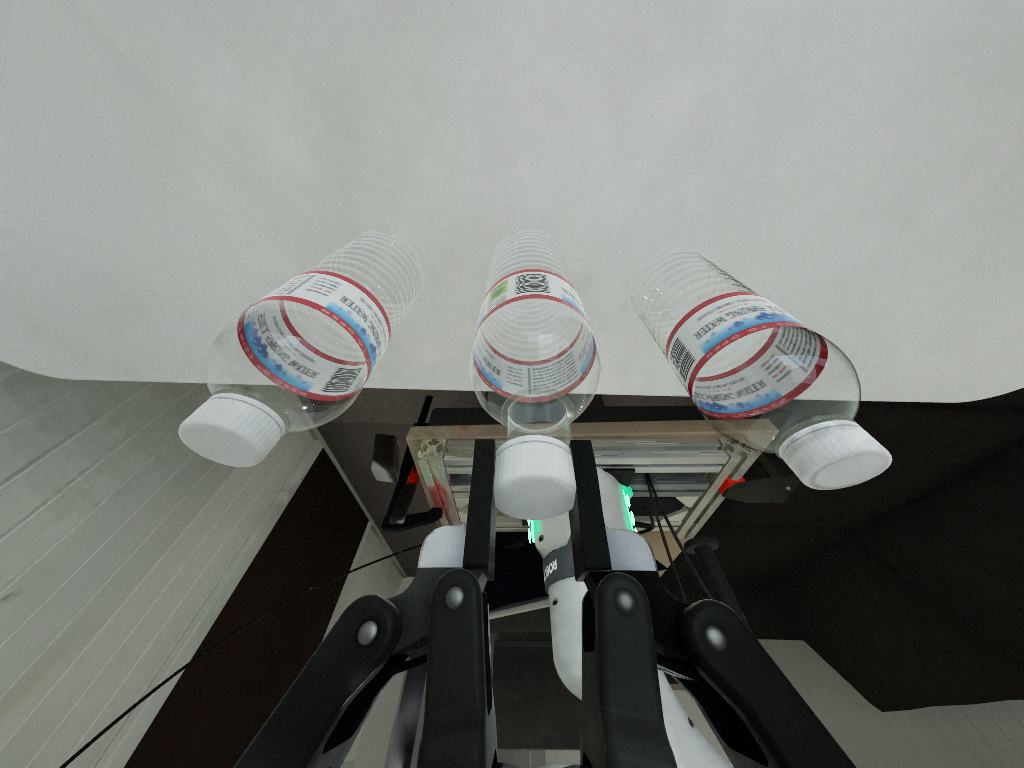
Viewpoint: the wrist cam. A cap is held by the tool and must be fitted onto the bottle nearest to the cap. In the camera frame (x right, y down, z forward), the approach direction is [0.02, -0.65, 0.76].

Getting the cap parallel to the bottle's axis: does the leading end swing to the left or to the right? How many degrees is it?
0°
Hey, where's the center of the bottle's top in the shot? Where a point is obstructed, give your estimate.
(537, 416)
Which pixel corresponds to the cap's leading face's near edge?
(531, 434)
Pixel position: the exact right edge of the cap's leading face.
(574, 460)
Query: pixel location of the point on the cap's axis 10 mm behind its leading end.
(534, 487)
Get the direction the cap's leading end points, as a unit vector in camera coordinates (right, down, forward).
[0.02, -0.63, 0.78]
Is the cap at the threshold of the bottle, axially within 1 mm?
no
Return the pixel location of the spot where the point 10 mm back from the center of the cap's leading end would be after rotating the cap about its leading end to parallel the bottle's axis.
(534, 487)
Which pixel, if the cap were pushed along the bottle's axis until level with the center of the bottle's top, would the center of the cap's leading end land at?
(531, 416)
